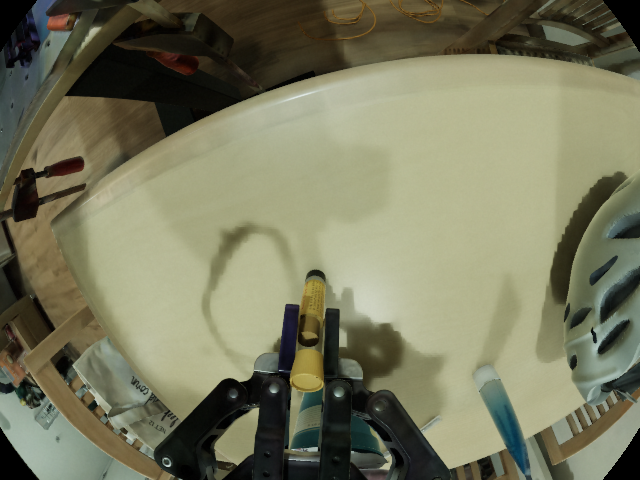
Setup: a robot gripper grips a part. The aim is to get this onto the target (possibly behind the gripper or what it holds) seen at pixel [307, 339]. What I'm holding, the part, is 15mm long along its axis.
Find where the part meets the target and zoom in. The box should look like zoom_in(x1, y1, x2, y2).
zoom_in(260, 310, 360, 410)
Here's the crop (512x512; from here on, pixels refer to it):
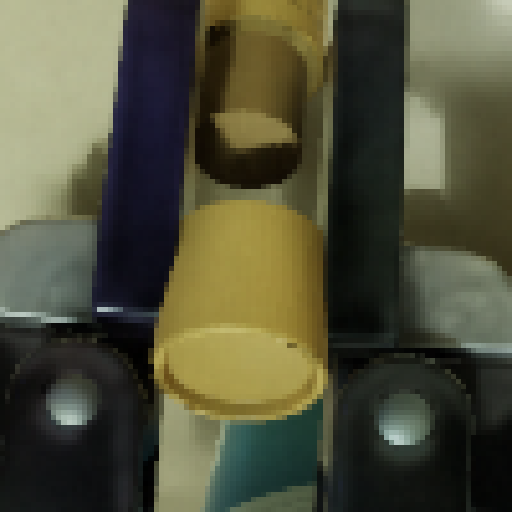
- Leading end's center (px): (249, 249)
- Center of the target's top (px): (245, 150)
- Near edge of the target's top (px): (250, 110)
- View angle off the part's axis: 50°
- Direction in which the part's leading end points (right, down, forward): [0.03, -0.40, 0.92]
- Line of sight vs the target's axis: 44°
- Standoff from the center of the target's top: 13.4 mm
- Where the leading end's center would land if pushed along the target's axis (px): (260, 154)
